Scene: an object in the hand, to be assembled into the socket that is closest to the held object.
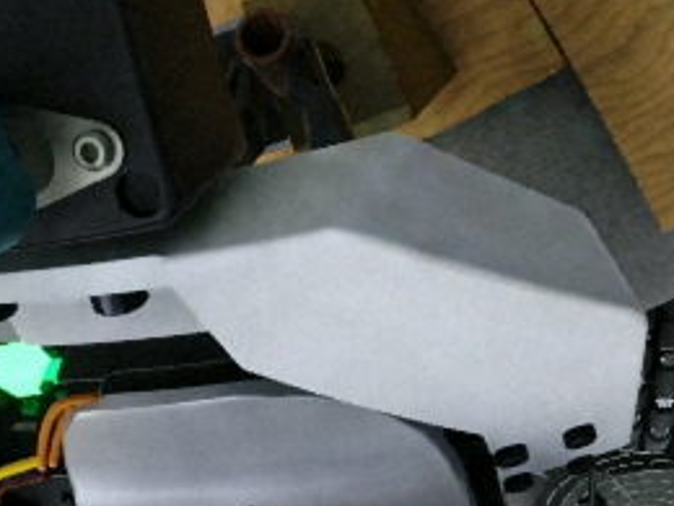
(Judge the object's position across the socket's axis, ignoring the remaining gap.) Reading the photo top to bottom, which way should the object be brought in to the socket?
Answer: Toward the top

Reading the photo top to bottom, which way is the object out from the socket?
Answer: Toward the bottom

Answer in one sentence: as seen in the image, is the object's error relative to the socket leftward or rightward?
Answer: Its error is leftward.

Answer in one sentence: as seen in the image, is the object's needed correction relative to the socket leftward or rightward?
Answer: Its needed correction is rightward.

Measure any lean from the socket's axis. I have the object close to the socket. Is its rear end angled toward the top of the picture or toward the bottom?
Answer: Top

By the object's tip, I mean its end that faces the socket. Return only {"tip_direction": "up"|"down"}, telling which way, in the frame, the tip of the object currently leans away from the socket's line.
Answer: {"tip_direction": "down"}

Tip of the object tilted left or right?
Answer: Right

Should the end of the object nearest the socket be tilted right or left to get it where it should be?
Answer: left
